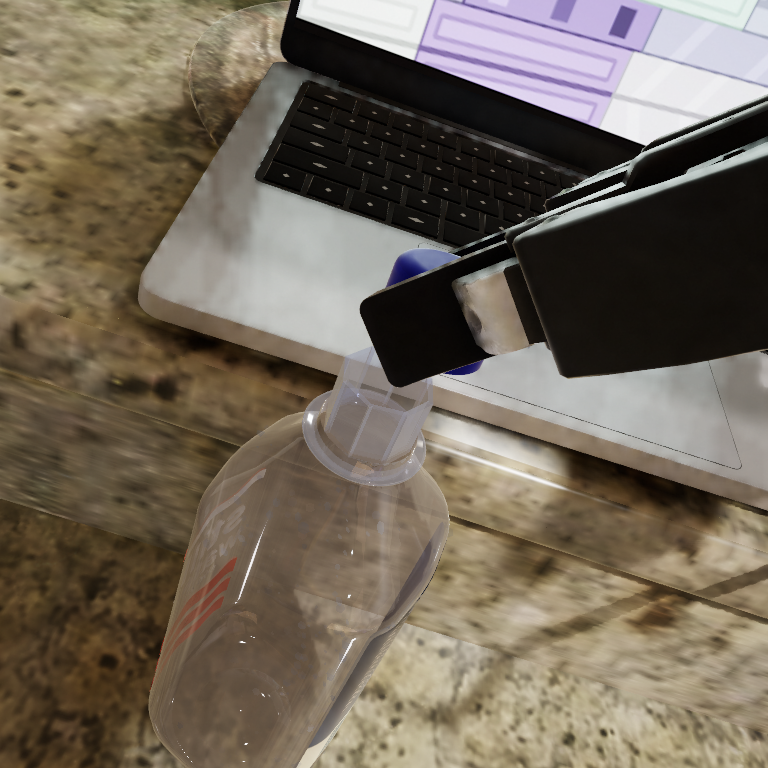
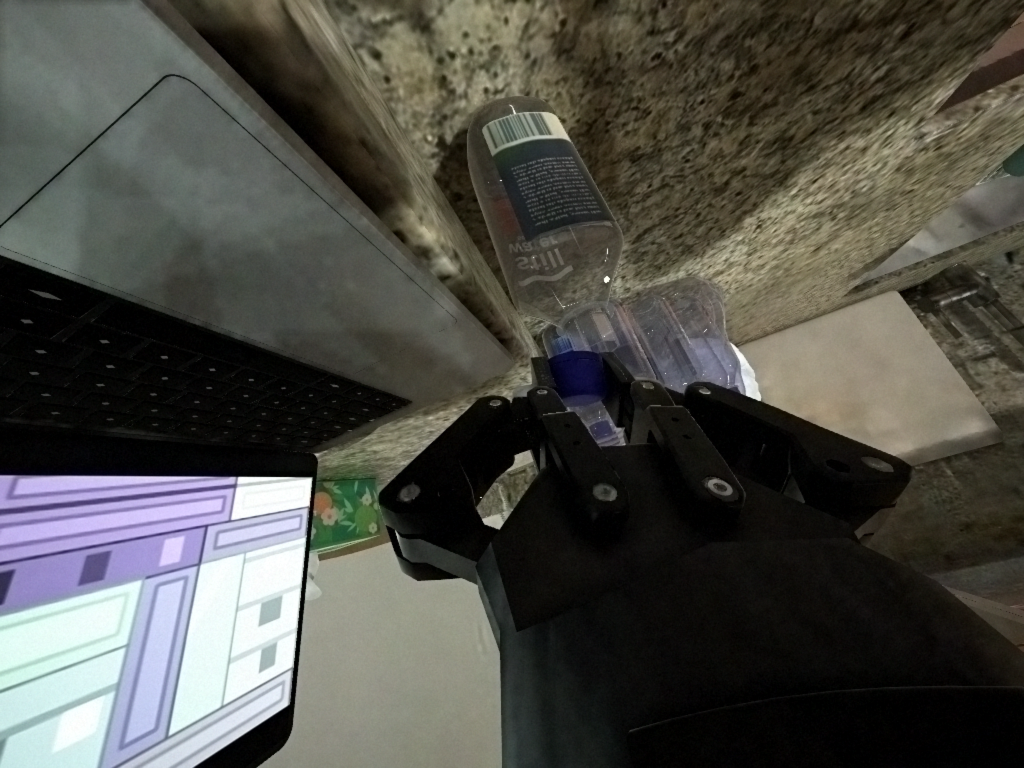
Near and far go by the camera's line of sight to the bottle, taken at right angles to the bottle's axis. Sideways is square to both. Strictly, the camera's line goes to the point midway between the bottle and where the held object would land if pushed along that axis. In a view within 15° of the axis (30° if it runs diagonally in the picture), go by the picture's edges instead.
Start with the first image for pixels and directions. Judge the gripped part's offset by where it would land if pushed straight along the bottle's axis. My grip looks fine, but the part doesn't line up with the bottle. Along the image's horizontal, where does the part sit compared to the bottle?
To the right of it.
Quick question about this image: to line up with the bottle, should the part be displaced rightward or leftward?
It should be displaced leftward.
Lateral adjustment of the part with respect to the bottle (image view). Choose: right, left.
Left
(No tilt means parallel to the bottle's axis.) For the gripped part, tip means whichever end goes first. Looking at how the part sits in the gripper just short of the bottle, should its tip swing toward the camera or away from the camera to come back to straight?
Its tip should swing 12.6° away from the camera.
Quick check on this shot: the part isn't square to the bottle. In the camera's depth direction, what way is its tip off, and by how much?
Toward the camera, 12.6°
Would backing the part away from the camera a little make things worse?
Yes
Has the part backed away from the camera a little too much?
Yes
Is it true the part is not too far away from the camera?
No
